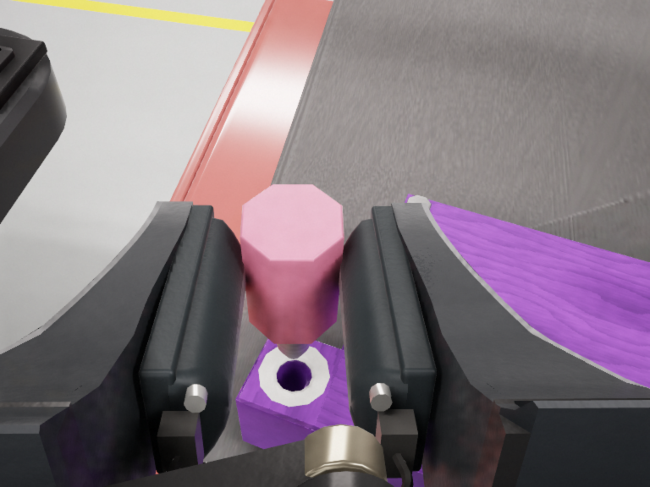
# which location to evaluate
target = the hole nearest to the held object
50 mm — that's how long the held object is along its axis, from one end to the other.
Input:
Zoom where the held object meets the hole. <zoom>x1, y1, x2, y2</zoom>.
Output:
<zoom>220, 297, 410, 487</zoom>
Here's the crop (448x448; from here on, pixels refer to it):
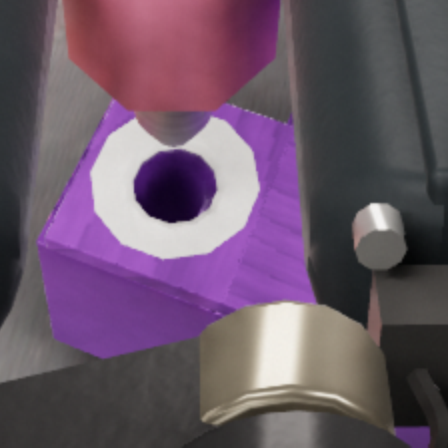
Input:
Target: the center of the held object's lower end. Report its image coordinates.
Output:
[173, 130]
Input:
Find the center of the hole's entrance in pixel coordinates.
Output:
[175, 180]
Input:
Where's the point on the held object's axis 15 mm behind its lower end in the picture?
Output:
[173, 54]
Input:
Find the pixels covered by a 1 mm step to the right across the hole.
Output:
8.7
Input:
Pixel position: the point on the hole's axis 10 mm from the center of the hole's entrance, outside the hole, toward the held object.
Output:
[174, 137]
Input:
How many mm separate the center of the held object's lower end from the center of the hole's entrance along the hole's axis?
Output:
18.4 mm
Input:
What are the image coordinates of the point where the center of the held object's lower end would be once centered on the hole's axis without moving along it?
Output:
[173, 97]
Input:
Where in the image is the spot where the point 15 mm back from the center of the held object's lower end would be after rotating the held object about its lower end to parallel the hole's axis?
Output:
[172, 52]
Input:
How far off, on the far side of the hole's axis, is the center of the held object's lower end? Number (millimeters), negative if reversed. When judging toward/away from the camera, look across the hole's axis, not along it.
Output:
-3.9
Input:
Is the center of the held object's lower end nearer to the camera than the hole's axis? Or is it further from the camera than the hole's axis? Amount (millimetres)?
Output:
3.9 mm nearer
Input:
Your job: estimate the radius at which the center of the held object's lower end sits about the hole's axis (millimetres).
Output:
3.9
